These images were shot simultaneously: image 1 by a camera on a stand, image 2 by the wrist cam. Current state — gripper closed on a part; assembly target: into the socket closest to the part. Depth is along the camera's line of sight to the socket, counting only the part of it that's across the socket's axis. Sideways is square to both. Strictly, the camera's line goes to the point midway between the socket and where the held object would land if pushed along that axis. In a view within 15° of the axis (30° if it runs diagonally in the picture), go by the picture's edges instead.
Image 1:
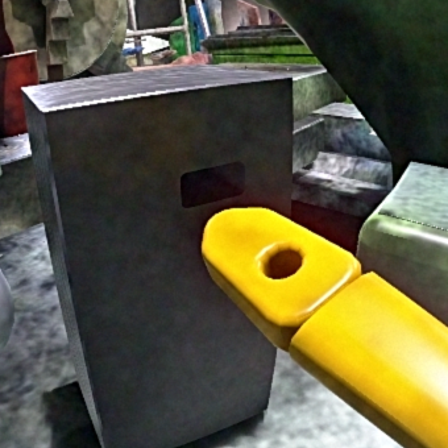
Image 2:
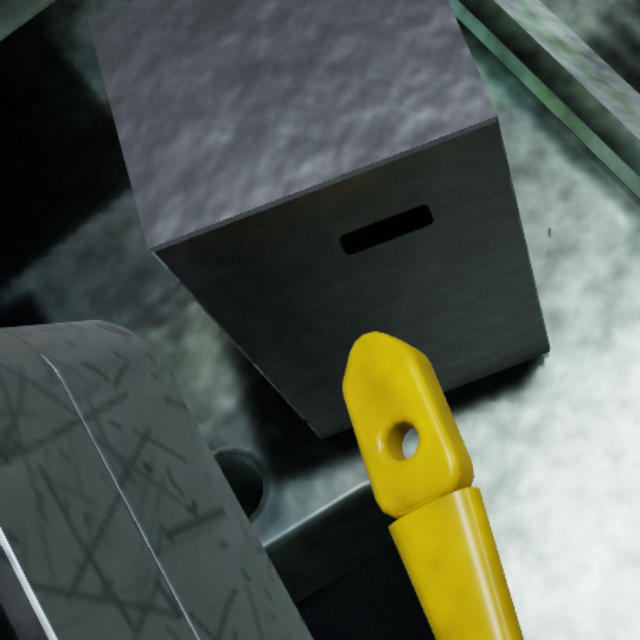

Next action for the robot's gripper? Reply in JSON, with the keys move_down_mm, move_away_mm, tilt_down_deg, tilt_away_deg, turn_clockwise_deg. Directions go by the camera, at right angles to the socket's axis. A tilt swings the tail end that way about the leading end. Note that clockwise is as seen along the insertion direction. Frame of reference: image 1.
{"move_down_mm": -5.7, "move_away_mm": 4.8, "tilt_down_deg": 0, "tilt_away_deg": -1, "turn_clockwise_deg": 19}

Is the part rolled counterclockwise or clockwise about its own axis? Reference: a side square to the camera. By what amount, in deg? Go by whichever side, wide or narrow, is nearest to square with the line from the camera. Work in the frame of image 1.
clockwise, 25 deg
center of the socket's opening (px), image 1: (213, 184)
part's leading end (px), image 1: (219, 227)
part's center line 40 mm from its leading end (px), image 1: (417, 380)
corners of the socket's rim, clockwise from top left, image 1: (179, 174), (244, 160), (244, 193), (181, 209)
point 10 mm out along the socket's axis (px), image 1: (241, 201)
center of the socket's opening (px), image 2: (386, 230)
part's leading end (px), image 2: (371, 336)
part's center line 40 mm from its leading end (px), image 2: (465, 598)
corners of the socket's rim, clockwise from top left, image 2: (336, 237), (427, 202), (435, 223), (347, 256)
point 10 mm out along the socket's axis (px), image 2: (407, 287)
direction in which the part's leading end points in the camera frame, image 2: [-0.34, -0.84, 0.42]
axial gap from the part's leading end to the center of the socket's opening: 15.0 mm
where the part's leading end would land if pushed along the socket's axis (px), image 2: (342, 250)
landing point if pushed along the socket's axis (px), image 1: (180, 197)

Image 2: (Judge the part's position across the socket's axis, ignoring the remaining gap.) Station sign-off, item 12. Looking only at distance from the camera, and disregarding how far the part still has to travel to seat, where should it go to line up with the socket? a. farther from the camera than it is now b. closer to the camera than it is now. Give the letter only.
b

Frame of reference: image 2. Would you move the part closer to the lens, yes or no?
Yes

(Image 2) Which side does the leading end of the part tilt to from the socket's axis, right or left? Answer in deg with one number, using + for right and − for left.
-1
